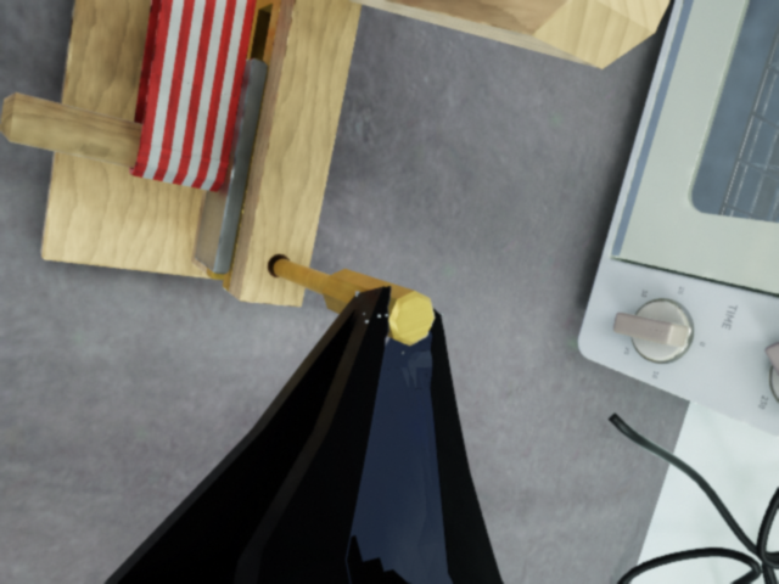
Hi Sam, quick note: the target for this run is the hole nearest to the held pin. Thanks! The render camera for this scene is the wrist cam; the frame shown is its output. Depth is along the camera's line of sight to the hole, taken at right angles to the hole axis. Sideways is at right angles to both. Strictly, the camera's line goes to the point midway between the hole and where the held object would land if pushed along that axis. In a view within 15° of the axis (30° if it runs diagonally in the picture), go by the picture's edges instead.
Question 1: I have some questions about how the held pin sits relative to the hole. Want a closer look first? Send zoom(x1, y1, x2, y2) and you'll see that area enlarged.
zoom(250, 180, 380, 310)
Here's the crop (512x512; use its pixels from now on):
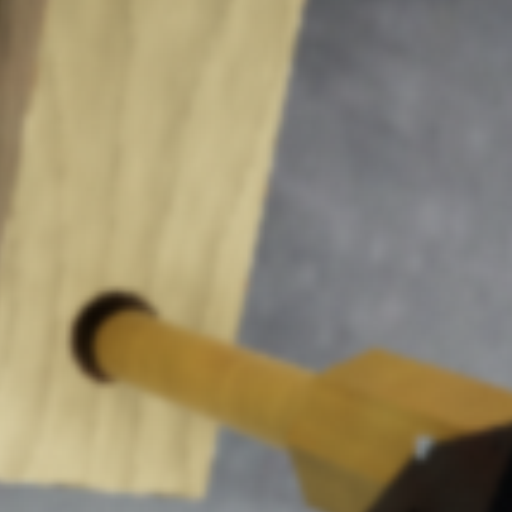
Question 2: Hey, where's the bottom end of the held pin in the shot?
(122, 343)
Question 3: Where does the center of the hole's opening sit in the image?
(115, 338)
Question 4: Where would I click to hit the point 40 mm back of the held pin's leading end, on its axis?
(348, 431)
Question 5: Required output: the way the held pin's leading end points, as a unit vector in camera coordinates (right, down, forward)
[-0.54, -0.18, 0.82]
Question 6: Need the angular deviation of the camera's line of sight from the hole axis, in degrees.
24°
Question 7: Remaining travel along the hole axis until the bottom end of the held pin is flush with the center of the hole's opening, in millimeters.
1.2 mm
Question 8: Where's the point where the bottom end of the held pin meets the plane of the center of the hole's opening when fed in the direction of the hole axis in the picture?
(117, 340)
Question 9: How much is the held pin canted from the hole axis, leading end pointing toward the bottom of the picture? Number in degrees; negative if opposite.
3
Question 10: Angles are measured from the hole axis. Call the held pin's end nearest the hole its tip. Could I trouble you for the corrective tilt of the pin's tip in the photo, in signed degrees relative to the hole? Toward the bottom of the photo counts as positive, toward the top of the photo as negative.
-3°
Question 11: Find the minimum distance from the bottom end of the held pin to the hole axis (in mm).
0.3 mm
